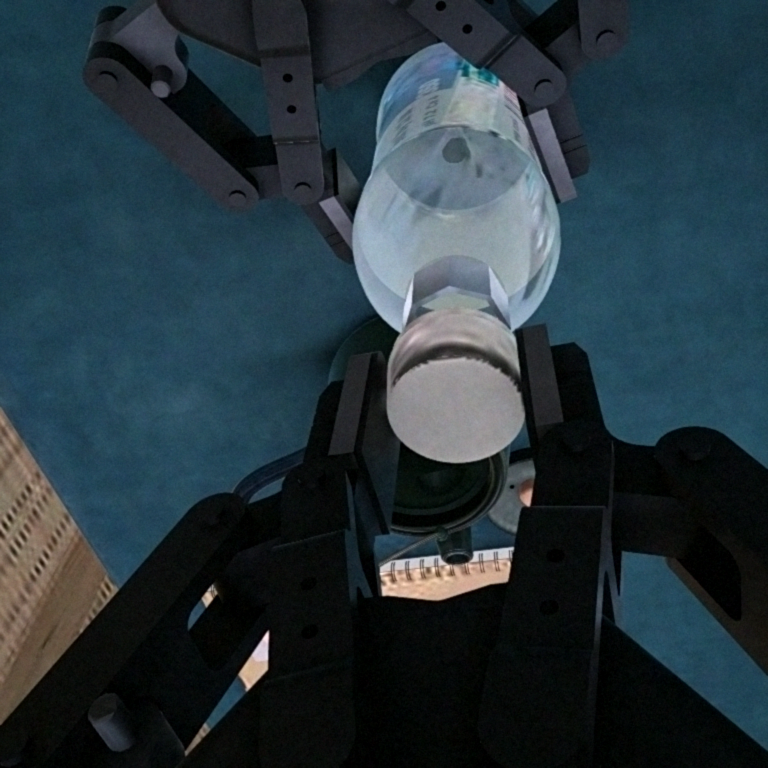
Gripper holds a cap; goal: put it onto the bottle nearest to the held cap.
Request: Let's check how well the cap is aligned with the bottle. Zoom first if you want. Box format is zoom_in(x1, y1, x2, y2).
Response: zoom_in(310, 210, 550, 450)
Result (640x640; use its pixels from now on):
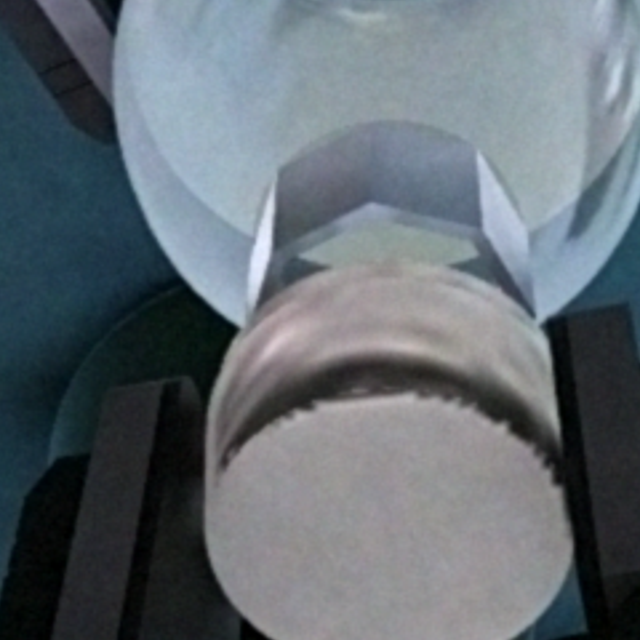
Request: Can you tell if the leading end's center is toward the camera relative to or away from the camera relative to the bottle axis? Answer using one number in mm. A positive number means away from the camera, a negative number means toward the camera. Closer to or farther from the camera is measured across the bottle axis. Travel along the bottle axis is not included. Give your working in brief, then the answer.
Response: Leading end at [389, 405], bottle at [388, 331]
Gap along the axis ≈ 5.8 mm
Pushed straight on, it lands at [389, 368]
Its miss has a component of 36.9 px away from the camera
Scale that way ≈ 9.55 px/mm
Offset = 36.9 / 9.55 = 3.9 mm
Final answer: 3.9
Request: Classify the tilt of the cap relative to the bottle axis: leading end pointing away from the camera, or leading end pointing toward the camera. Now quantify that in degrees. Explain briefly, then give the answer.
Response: Leading end at [389, 405]
10 mm back along its center line: [389, 474]
If it were straight, that would be at [389, 472]
The difference has a component of 1.6 px away from the camera
At about 9.77 px/mm, that's 1.6 / 9.77 = 0.2 mm
Its tail end leans asin(0.2 / 10) = 1° that way, so its leading end points toward the camera
Final answer: Toward, 1°
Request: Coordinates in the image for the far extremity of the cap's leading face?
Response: [389, 540]
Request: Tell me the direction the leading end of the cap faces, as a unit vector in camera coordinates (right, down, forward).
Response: [0.06, -0.59, 0.80]
